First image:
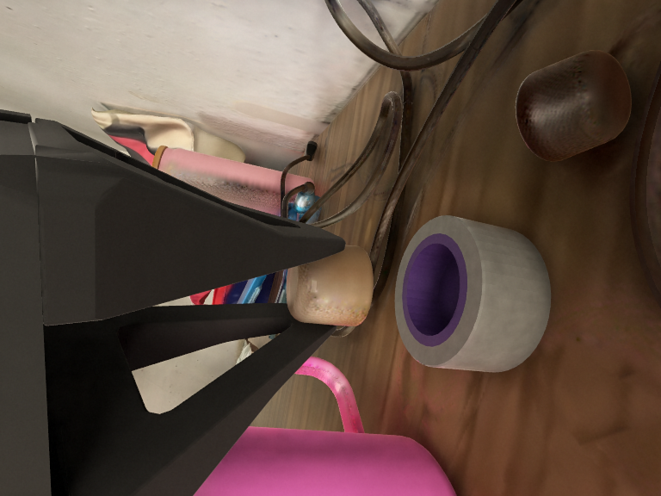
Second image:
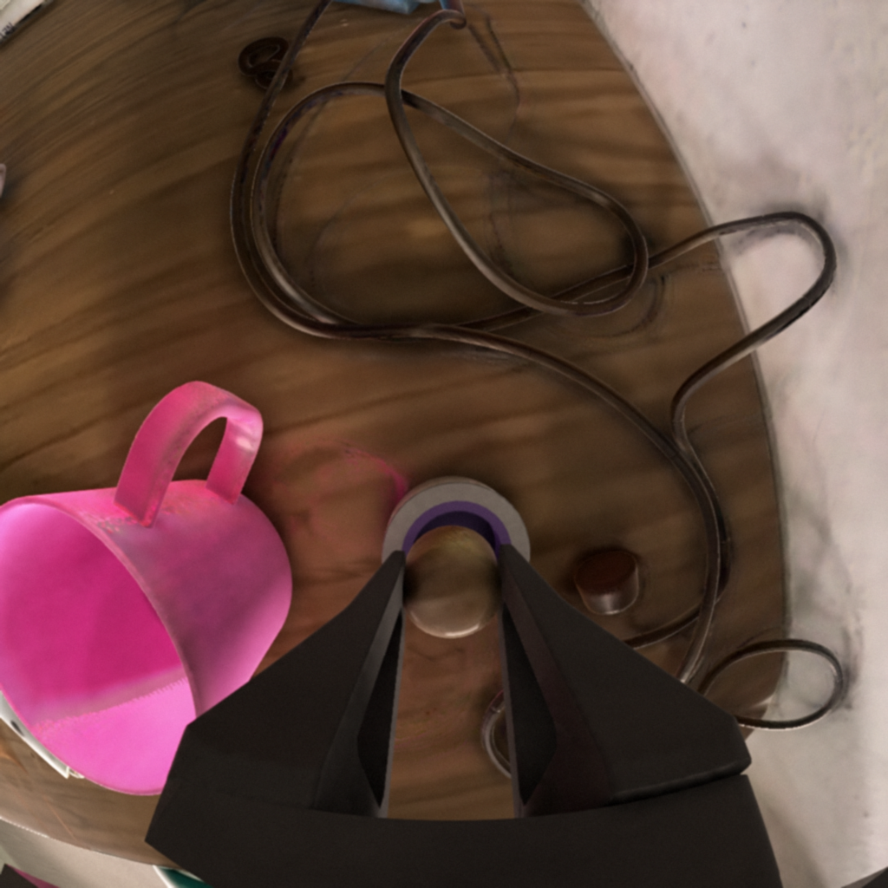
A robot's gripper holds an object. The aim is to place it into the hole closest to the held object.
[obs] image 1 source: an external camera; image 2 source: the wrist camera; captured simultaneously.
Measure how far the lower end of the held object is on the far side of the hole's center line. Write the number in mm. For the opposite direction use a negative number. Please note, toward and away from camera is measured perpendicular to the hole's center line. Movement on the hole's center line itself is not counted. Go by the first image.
4
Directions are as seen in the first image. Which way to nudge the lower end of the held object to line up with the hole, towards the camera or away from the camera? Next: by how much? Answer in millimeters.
Towards, 4 mm
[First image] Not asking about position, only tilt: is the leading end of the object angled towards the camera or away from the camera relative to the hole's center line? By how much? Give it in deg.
Away, 1.1 degrees
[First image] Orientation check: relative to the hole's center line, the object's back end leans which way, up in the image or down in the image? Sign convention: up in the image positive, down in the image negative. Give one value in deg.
-4.2
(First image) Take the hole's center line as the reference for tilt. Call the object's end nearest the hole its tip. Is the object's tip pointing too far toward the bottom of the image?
No
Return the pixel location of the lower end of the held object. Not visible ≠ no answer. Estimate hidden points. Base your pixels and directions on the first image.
(358, 285)
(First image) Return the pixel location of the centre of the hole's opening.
(430, 288)
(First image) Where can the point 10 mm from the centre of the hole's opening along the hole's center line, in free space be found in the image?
(404, 284)
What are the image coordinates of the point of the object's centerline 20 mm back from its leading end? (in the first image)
(300, 281)
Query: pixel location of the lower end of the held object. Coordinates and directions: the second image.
(450, 568)
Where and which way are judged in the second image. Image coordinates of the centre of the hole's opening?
(457, 556)
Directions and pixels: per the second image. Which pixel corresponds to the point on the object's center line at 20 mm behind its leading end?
(451, 595)
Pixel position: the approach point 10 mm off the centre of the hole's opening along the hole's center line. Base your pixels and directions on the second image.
(459, 564)
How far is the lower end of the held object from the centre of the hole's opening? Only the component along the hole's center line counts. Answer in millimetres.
24 mm
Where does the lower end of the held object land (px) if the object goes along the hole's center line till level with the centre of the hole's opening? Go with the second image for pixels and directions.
(445, 548)
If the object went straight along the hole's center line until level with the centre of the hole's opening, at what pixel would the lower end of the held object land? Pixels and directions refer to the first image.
(422, 295)
